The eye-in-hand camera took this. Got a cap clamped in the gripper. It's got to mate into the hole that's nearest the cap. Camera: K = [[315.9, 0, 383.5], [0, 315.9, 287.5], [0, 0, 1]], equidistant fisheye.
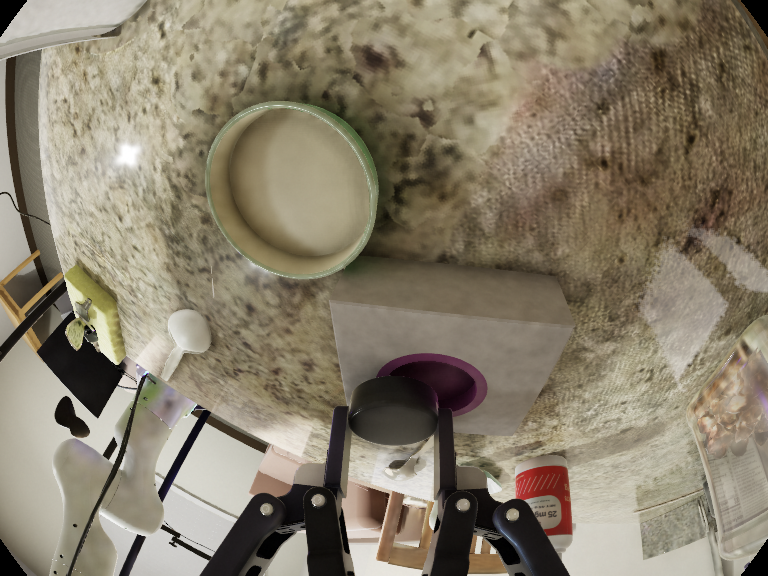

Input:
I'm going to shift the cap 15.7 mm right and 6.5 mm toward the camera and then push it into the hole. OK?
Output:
No. Swing the cap's rear end 8 degrees left, pivoting on its leading end. Then make that move, and slide it straight in.

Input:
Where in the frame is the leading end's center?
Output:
(394, 401)

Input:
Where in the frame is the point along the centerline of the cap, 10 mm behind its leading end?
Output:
(393, 419)

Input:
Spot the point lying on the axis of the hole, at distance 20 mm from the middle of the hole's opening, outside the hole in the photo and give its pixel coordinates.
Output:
(426, 428)

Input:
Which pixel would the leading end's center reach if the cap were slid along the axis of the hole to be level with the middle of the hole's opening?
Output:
(395, 393)
